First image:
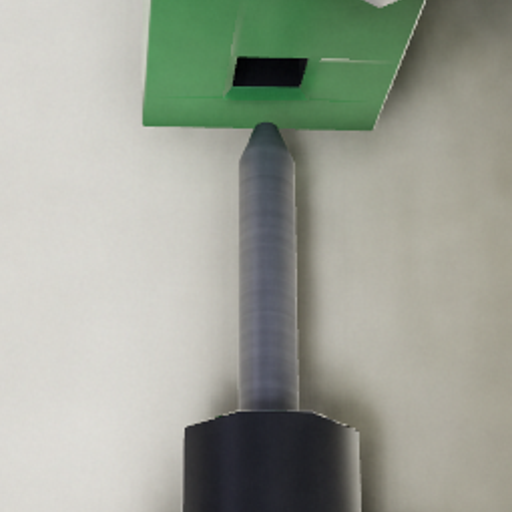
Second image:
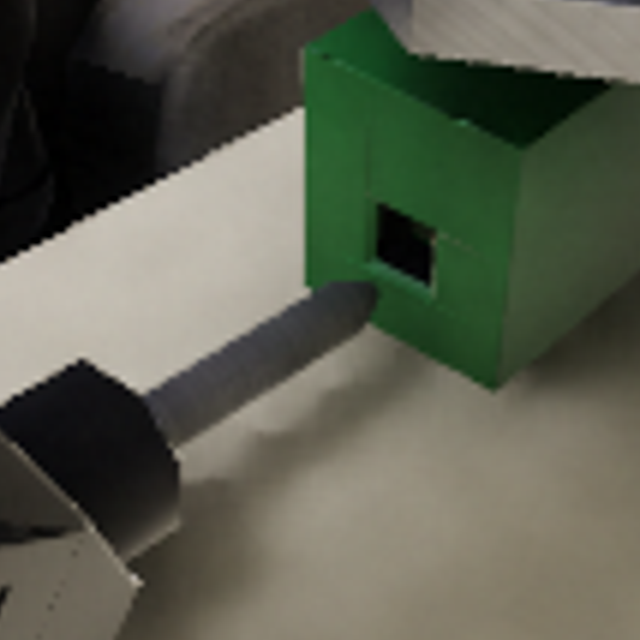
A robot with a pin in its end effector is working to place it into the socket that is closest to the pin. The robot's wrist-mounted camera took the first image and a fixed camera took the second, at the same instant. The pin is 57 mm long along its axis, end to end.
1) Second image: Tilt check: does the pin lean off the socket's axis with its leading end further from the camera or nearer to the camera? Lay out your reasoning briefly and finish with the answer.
Leading end at (373, 290)
30 mm back along its center line: (109, 453)
If it were straight, that would be at (112, 476)
The difference has a component of 9.8 px nearer to the camera
At about 6.27 px/mm, that's 9.8 / 6.27 = 1.6 mm
Its tail end leans asin(1.6 / 30) = 3° that way, so its leading end points further from the camera
Answer: Further
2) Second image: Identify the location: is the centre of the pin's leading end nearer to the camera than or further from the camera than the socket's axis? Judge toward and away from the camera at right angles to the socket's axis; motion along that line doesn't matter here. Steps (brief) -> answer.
The second image: leading end at (373, 290), socket at (401, 248)
The first image: leading end at (265, 125), socket at (270, 76)
Let g be the gap along the axis, d the offset away from the second image's camera, and s the offset downward in the second image
s ≈ 1.5 mm
In the second image it looks 4.0 mm out along the axis: 0.77 g + 0.63 d = 4.0
In the first image it looks -0.4 mm across the axis (right is positive): -0.71 d + 0.71 s = -0.4
Solving: g = 3.5 mm, d = 2.1 mm
Answer: Further
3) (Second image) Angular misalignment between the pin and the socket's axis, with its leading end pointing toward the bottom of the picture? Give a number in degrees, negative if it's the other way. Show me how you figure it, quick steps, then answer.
Leading end at (373, 290)
30 mm back along its center line: (109, 453)
If it were straight, that would be at (112, 476)
The difference has a component of 20.6 px toward the top of the picture
At about 13.64 px/mm, that's 20.6 / 13.64 = 1.5 mm
Its tail end leans asin(1.5 / 30) = 3° that way, so its leading end points toward the bottom of the picture
Answer: 3
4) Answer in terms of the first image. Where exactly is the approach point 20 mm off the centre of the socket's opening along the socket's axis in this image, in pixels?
(271, 291)
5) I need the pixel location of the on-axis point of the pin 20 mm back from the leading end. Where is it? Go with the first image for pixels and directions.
(267, 333)
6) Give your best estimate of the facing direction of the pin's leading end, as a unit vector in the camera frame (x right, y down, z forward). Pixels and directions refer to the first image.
[0.01, -0.94, 0.34]
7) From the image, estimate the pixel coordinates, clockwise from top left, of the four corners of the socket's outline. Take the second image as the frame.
(374, 203), (431, 231), (428, 293), (373, 264)
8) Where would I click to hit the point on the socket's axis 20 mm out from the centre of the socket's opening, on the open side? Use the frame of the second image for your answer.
(238, 363)
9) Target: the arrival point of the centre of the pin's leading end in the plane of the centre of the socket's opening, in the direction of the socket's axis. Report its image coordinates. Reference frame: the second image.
(399, 271)
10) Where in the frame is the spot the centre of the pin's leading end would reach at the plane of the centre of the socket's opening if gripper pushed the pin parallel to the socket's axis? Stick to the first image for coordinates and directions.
(265, 90)
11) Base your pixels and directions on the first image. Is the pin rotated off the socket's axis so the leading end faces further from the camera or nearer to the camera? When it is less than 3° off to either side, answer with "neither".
Further
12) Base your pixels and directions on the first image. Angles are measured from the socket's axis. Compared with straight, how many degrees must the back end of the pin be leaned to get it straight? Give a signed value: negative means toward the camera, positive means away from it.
+4°
